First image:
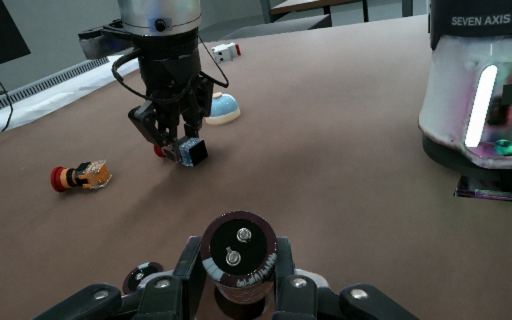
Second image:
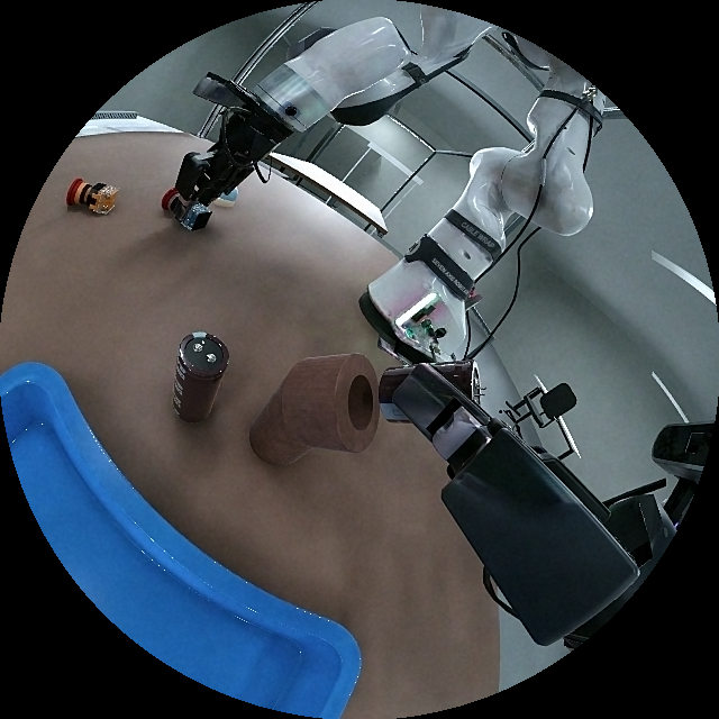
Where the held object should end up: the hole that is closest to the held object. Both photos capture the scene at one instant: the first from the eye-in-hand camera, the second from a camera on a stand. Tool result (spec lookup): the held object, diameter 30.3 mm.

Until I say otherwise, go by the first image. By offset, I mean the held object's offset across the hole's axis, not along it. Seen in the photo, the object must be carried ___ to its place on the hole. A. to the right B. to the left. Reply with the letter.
A
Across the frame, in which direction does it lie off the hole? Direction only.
left
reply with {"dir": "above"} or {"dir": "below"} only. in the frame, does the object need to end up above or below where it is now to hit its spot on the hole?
{"dir": "below"}
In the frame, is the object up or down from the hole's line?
It's up from the line in the frame.
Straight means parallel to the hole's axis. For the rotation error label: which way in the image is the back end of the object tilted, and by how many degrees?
Left, 8.5°
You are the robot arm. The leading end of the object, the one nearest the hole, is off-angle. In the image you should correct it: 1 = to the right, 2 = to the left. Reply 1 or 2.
2
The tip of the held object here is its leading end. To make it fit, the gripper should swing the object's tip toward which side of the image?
Left
